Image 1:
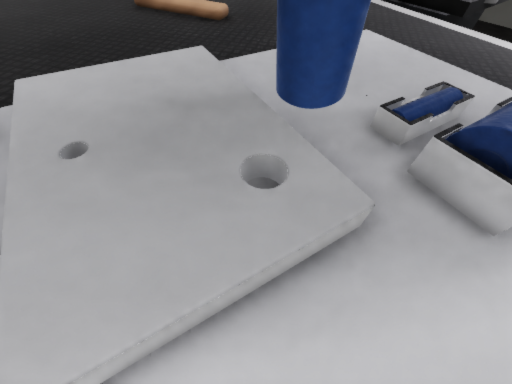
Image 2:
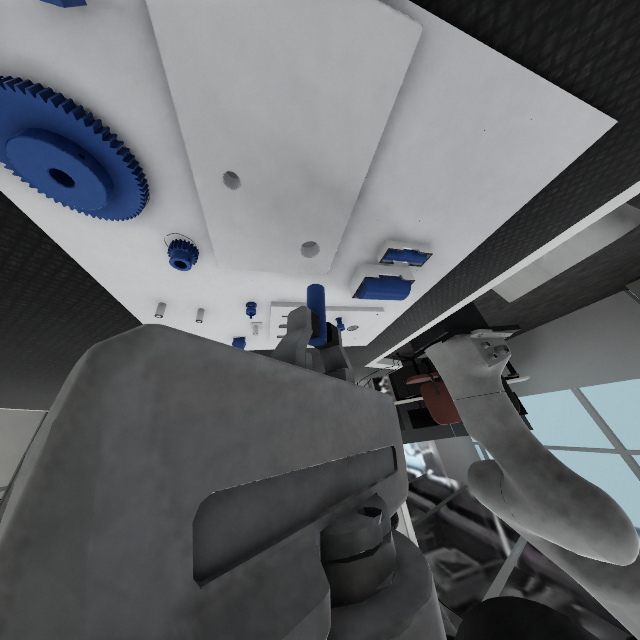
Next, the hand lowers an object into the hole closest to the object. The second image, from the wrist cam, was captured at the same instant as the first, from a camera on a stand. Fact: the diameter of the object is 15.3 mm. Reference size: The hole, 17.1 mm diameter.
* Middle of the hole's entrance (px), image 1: (264, 169)
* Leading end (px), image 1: (310, 88)
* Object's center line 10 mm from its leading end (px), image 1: (316, 40)
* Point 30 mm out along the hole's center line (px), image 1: (270, 90)
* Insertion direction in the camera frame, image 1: [-0.03, 0.62, 0.78]
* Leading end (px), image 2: (315, 289)
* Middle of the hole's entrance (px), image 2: (310, 250)
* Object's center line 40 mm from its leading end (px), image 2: (316, 331)
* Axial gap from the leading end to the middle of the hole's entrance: 35 mm
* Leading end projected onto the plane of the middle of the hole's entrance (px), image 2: (310, 260)
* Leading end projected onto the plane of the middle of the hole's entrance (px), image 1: (288, 187)
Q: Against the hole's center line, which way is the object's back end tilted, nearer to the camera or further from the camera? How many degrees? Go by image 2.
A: Nearer, 1 deg
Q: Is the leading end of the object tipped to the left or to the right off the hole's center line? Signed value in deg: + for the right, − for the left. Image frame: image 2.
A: 7
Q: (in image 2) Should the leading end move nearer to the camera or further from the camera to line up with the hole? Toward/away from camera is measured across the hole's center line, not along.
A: Nearer
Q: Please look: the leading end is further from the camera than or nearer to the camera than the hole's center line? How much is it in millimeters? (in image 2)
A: Further, 12 mm
